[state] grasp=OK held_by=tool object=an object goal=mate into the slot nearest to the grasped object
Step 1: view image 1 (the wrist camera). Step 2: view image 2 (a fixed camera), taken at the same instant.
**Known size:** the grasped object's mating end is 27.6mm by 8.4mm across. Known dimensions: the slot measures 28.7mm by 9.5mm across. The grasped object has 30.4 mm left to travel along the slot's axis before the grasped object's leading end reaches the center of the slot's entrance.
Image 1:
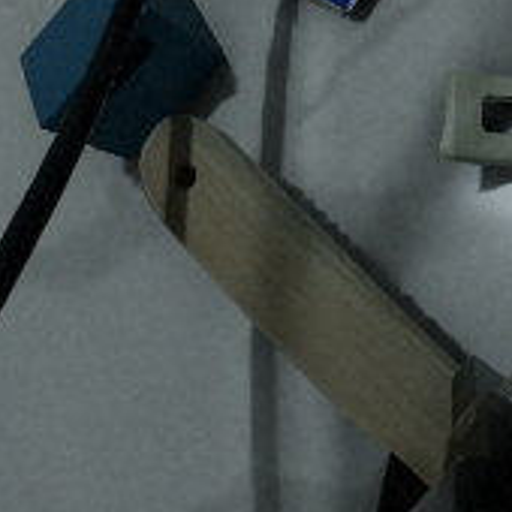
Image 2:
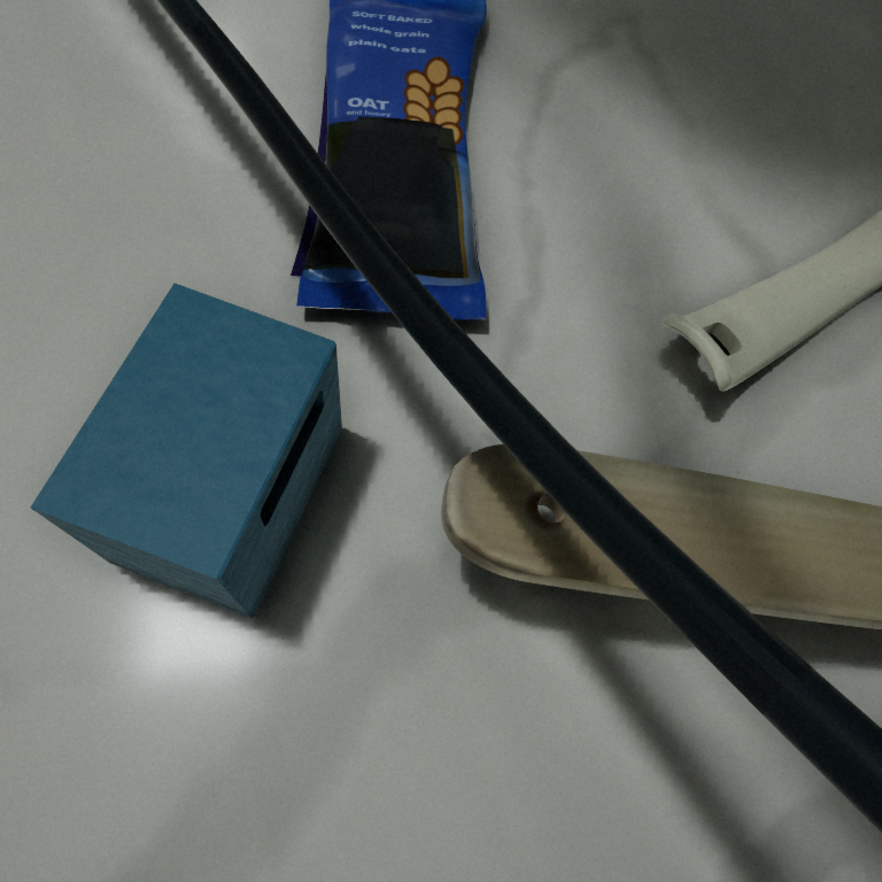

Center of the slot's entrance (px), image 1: (117, 73)
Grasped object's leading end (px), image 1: (158, 136)
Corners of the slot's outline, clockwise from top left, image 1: (138, 33), (158, 45), (98, 110), (77, 101)
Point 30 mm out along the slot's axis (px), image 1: (147, 142)
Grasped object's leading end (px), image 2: (443, 496)
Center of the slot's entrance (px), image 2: (294, 456)
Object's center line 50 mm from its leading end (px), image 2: (683, 538)
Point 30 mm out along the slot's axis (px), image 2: (435, 509)
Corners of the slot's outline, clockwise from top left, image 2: (321, 386), (324, 407), (265, 528), (259, 514)
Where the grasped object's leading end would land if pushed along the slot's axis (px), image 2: (301, 443)
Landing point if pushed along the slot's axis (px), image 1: (126, 66)
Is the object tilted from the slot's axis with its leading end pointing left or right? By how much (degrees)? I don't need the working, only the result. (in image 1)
Left, 11°
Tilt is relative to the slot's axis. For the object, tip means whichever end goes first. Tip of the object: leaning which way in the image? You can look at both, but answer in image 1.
Left
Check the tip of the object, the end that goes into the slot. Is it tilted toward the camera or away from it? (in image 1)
Away from it
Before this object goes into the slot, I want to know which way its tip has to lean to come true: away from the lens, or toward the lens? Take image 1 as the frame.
Toward the lens
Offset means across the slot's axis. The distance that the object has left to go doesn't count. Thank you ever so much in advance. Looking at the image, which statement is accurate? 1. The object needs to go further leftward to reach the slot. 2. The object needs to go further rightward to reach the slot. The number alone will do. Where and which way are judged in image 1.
1
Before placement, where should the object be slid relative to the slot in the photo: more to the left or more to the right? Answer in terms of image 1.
It should be slid more to the left.
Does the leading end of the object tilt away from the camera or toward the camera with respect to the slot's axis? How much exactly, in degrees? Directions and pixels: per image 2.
Toward, 5°
